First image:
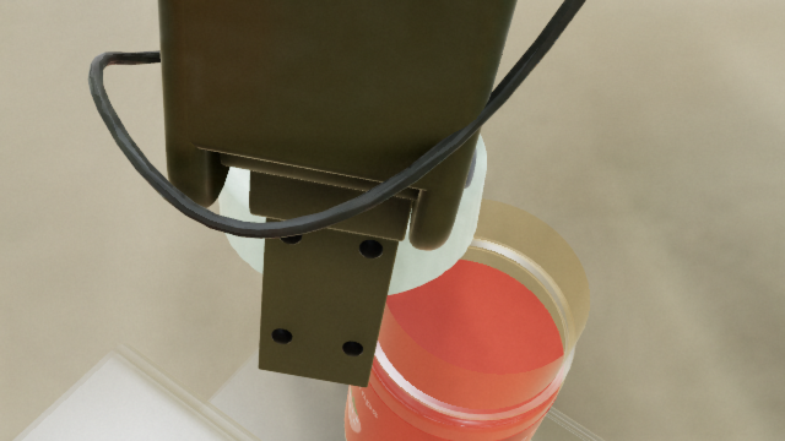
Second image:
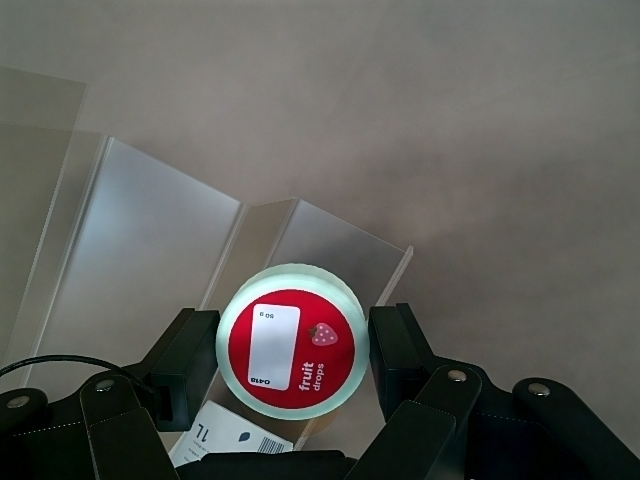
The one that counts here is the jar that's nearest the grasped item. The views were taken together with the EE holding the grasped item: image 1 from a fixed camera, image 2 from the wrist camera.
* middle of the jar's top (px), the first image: (485, 277)
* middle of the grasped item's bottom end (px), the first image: (350, 204)
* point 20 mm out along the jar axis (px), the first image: (507, 220)
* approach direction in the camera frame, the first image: [-0.12, 0.64, 0.76]
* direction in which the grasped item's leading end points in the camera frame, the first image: [-0.07, 0.74, 0.67]
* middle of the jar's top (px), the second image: (288, 390)
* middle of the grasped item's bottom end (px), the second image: (295, 331)
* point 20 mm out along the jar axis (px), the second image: (277, 420)
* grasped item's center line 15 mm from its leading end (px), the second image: (292, 347)
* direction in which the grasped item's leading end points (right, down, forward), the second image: [0.00, -0.16, 0.99]
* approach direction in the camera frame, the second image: [0.13, -0.23, 0.96]
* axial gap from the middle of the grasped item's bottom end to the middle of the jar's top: 9.5 mm
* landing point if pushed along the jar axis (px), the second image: (299, 321)
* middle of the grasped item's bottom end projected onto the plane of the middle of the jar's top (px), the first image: (346, 232)

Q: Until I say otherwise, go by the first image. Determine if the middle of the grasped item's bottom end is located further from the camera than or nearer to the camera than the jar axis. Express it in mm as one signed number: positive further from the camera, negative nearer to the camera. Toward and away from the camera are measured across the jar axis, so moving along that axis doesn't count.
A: 3.2

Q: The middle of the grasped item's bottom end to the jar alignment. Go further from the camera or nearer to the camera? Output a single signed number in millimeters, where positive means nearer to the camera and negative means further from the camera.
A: 3.2

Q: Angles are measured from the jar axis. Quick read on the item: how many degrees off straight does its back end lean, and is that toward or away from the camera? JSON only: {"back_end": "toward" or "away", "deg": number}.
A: {"back_end": "away", "deg": 6.9}

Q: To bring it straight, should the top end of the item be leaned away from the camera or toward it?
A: Lean it 6.9 degrees toward the camera.

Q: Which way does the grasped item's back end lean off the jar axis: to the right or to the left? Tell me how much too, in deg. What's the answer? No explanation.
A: left, 4.8°

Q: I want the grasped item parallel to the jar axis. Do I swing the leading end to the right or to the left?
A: left

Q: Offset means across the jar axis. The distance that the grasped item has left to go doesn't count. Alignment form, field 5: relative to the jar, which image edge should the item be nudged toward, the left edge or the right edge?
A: Right edge

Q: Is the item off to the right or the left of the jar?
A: It's off to the left.
